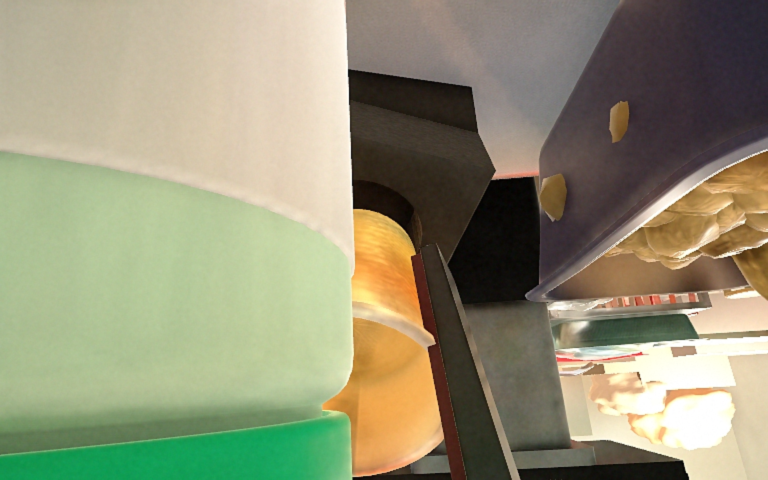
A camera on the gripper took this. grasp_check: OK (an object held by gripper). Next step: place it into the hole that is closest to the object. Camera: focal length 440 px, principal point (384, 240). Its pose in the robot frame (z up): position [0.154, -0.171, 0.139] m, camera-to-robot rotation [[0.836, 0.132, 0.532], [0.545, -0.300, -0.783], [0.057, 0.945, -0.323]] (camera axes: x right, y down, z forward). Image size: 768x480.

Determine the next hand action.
Swing the object's back end 4° right and 12° farther from the camera, pivoting on its leading end. Move the object 0.0048 m closer to the camera. Then push it straight in.
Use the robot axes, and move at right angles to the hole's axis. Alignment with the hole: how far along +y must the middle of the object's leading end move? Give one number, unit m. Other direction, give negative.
+0.0027
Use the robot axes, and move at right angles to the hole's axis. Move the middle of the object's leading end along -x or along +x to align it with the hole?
-x
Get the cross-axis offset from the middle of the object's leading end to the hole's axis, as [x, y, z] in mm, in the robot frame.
[-3.5, 2.7, -2.6]
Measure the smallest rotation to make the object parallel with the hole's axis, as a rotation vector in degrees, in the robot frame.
[8, 9, -2]
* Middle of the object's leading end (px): (358, 259)
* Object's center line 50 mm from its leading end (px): (346, 346)
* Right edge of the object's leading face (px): (415, 261)
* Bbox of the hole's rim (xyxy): [283, 180, 422, 286]
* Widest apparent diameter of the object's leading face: 114 px
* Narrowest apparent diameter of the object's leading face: 98 px
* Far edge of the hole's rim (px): (353, 286)
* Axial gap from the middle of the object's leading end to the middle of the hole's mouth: 0.0073 m
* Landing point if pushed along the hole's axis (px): (358, 247)
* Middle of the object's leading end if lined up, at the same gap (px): (353, 250)
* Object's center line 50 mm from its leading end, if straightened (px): (358, 368)
